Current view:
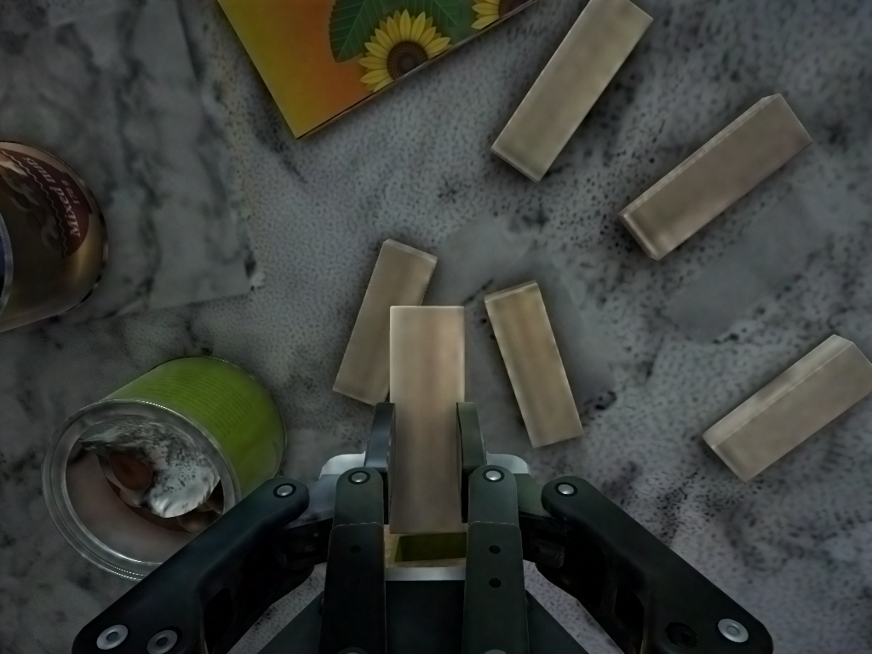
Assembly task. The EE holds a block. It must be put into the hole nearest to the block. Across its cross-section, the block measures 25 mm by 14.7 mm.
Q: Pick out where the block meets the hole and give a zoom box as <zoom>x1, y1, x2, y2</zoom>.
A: <zoom>190, 234, 610, 654</zoom>
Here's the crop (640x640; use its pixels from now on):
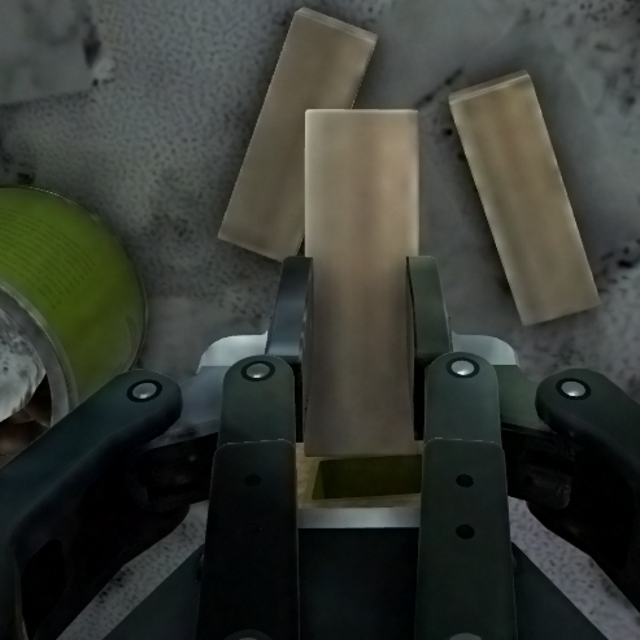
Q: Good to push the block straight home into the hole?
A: No. Tilt the block's rear end 8° left and 14° towards the camera, pivoting on its leading end. Turn it 8° clockwise, as seen from its rear end. Shift the block 0.9 mm right and 10.1 mm away from the camera. Then slide it straight in.
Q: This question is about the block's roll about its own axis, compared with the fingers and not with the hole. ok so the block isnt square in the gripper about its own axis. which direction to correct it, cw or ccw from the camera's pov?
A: cw
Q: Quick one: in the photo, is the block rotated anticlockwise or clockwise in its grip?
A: It's rotated anticlockwise in its grip.
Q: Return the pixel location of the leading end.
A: (360, 446)
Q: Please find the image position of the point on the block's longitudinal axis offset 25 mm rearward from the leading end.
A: (360, 334)
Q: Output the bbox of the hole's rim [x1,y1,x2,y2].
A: [311, 453, 422, 500]
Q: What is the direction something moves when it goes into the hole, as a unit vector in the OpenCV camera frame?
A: [0.12, 0.96, 0.23]
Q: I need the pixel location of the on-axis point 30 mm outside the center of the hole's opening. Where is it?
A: (352, 363)
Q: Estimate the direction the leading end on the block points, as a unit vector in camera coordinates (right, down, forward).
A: [0.00, 1.00, -0.01]
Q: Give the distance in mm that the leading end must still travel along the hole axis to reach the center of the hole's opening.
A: 14.7 mm
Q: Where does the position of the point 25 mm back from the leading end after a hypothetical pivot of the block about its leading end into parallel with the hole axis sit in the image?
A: (346, 344)
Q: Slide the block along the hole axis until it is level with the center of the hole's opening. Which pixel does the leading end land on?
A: (368, 502)
